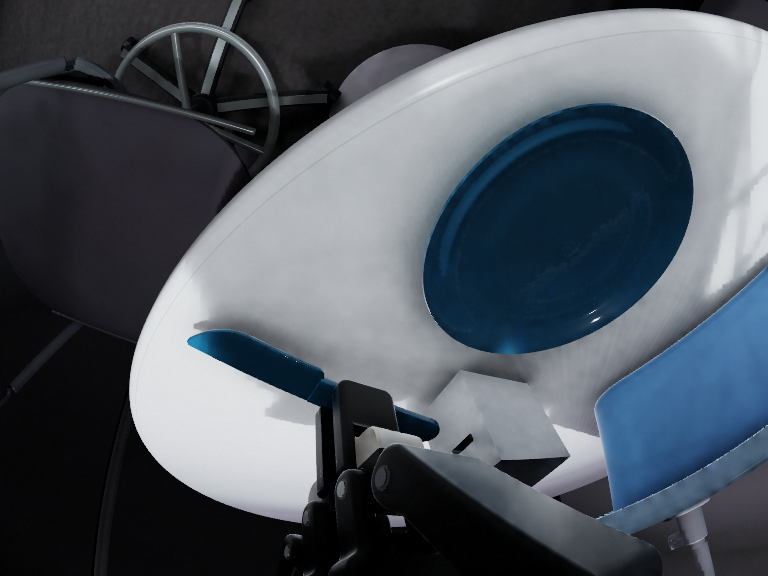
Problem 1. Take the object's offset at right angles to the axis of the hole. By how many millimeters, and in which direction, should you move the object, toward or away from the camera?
6.1 mm toward the camera
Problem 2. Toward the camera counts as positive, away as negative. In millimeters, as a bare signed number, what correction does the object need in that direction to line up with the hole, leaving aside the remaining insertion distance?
6.1
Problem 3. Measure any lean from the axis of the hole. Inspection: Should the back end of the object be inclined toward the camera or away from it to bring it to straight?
The back end should be inclined 2.7° toward the camera.
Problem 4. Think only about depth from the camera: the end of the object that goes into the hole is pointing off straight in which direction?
Toward the camera
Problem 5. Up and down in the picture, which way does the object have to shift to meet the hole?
Down
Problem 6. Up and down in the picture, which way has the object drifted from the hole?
Up
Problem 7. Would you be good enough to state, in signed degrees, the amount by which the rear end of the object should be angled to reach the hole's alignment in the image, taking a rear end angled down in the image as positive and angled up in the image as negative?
+11.1°
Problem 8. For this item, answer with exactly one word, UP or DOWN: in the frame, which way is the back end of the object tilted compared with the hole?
UP
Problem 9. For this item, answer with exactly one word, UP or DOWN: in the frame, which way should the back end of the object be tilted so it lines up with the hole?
DOWN
